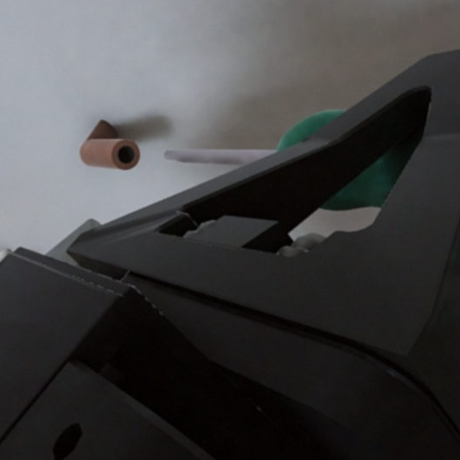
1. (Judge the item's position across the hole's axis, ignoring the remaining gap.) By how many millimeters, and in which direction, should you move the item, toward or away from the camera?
4 mm away from the camera
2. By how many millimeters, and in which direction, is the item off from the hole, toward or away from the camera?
4 mm toward the camera
